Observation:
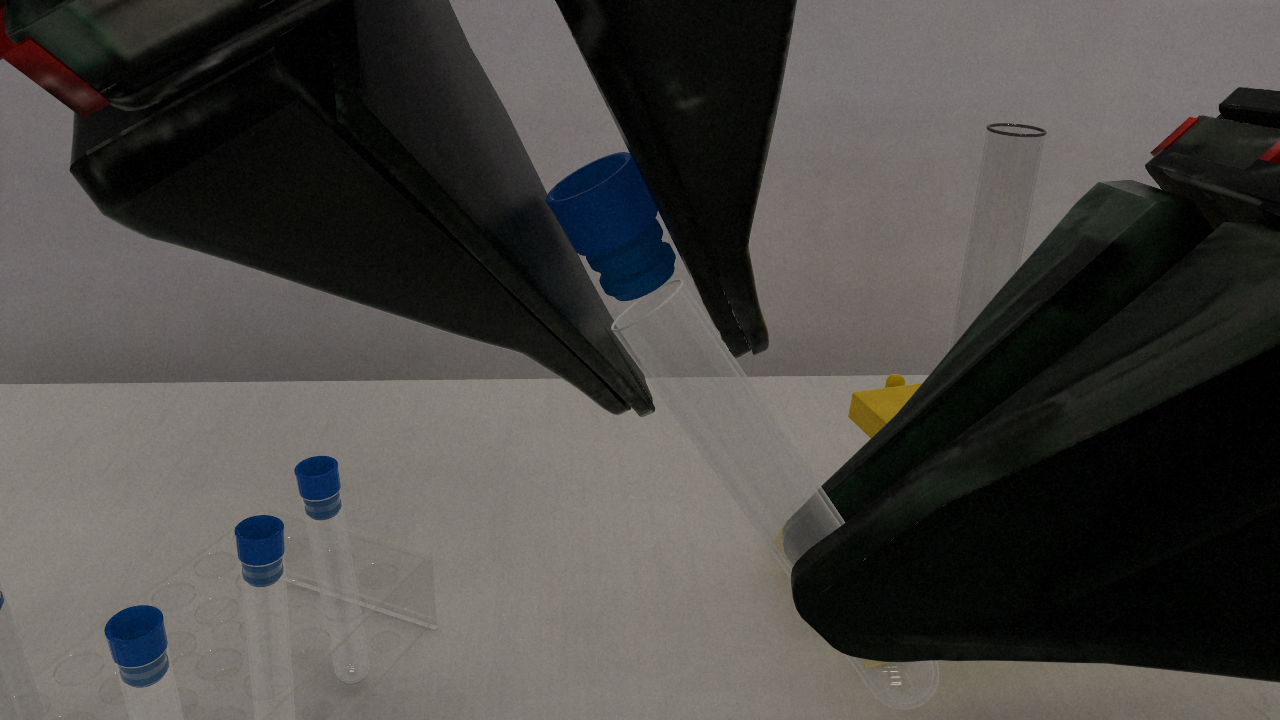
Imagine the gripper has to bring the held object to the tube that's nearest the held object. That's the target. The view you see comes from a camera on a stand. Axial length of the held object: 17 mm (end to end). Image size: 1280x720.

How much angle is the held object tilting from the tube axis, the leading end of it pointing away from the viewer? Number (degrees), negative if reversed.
11
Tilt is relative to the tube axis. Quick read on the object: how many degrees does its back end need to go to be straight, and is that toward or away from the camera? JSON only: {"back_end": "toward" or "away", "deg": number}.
{"back_end": "away", "deg": 11}
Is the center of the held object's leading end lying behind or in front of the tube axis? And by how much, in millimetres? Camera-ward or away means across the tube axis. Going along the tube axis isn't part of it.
In front, 0.3 mm
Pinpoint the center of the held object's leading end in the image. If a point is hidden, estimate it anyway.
(644,281)
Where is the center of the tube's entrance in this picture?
(646,304)
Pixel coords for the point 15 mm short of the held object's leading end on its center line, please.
(594,188)
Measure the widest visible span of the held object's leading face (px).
79 px
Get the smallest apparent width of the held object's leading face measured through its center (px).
28 px
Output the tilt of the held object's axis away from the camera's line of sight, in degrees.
69°
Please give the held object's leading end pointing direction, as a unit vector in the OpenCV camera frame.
[0.44, 0.79, 0.42]
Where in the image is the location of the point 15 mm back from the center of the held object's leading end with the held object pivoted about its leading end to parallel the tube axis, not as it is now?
(582,191)
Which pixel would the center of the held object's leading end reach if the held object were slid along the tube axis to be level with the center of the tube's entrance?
(655,298)
